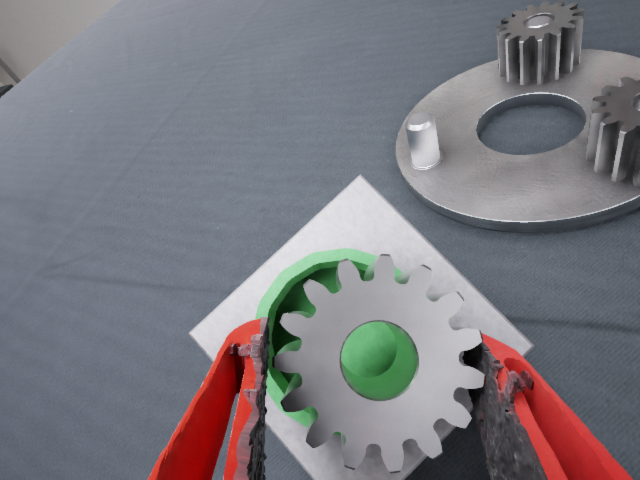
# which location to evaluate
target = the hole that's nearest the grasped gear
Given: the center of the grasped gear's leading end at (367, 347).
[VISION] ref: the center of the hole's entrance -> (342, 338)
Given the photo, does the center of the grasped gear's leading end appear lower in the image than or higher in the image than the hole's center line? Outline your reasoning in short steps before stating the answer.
Leading end at (367, 347), hole at (342, 338)
Gap along the axis ≈ 8.4 mm
Pushed straight in, it lands at (365, 344)
Its miss has a component of 6.2 px down in the image
Scale that way ≈ 3.71 px/mm
Offset = 6.2 / 3.71 = 1.7 mm
Final answer: lower
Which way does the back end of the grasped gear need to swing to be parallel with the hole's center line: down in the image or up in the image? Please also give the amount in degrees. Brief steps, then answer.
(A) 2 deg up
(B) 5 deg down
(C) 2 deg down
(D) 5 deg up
Leading end at (367, 347)
20 mm back along its center line: (376, 356)
If it were straight, that would be at (373, 353)
The difference has a component of 2.8 px down in the image
At about 4.89 px/mm, that's 2.8 / 4.89 = 0.6 mm
Its back end leans asin(0.6 / 20) = 2° that way, so its leading end points up in the image
Final answer: A
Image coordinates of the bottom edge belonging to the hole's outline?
(343, 423)
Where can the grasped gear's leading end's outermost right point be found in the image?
(450, 347)
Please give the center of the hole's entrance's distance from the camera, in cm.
12.3 cm
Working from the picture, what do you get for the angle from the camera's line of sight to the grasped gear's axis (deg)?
8
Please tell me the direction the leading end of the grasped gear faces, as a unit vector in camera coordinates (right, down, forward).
[0.02, 0.15, 0.99]
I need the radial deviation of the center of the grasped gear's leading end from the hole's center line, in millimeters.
6.5
